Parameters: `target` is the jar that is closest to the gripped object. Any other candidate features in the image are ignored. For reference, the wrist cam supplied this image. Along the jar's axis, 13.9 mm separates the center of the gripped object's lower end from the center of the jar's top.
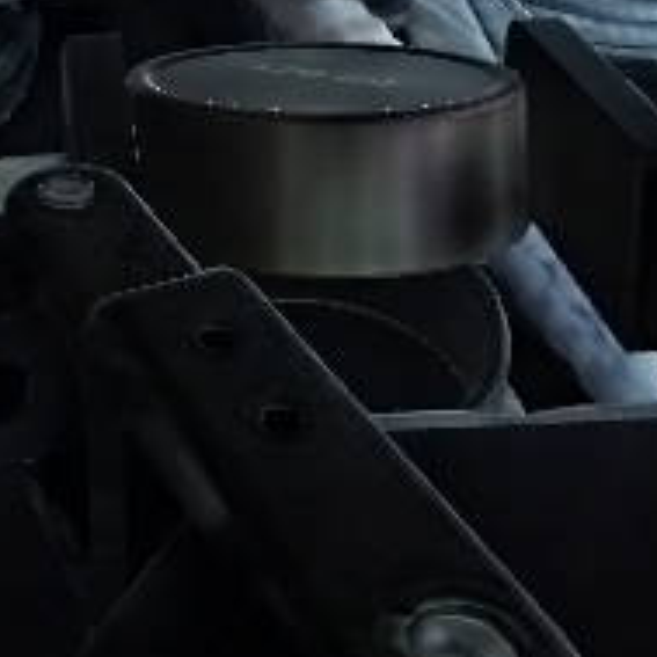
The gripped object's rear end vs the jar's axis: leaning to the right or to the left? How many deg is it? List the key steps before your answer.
Bottom at [324, 211]
10 mm back along its center line: [322, 127]
If it were straight, that would be at [328, 140]
The difference has a component of 7.2 px to the left
At about 8.52 px/mm, that's 7.2 / 8.52 = 0.8 mm
Its rear end leans asin(0.8 / 10) = 5° that way, so its bottom points to the right
Answer: 5° left
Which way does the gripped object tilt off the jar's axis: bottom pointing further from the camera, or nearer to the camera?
Nearer
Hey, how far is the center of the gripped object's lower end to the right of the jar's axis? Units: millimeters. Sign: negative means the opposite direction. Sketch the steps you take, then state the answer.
Bottom at [324, 211], jar at [321, 305]
Gap along the axis ≈ 13.9 mm
Pushed straight on, it lands at [319, 305]
Its miss has a component of 1.9 px to the left
Scale that way ≈ 8.23 px/mm
Offset = 1.9 / 8.23 = 0.2 mm
Answer: -0.2
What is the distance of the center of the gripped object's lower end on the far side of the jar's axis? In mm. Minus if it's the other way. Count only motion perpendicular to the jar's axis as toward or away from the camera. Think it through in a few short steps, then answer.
Bottom at [324, 211], jar at [321, 305]
Gap along the axis ≈ 13.9 mm
Pushed straight on, it lands at [319, 305]
Its miss has a component of 0.8 px nearer to the camera
Scale that way ≈ 5.62 px/mm
Offset = 0.8 / 5.62 = 0.1 mm
Answer: -0.1
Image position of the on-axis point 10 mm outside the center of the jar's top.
[325, 238]
